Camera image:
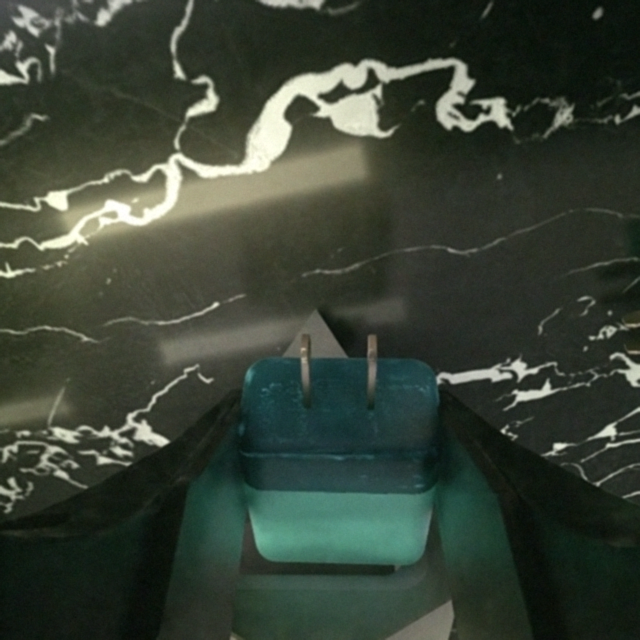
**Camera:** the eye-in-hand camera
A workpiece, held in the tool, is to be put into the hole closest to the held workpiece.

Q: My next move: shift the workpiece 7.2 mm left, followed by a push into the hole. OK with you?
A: No. Swing the workpiece's back end 3° away from the camera, pivoting on its leading end. Turn it 2° counterclockwise, as seen from its back end. Then make that move, and guide it straight in.

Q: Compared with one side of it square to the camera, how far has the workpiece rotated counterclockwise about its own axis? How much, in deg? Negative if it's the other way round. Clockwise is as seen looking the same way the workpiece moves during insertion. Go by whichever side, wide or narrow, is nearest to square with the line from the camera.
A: -2

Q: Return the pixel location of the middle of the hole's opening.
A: [312, 518]

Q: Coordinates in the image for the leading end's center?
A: [340, 520]

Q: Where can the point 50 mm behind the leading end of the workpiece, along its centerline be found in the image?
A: [339, 382]

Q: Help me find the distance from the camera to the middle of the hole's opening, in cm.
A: 17.2 cm

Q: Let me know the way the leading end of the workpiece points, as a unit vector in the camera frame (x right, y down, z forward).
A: [0.03, 0.75, 0.66]

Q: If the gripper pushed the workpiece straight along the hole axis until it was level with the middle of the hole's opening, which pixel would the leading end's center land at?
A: [340, 523]
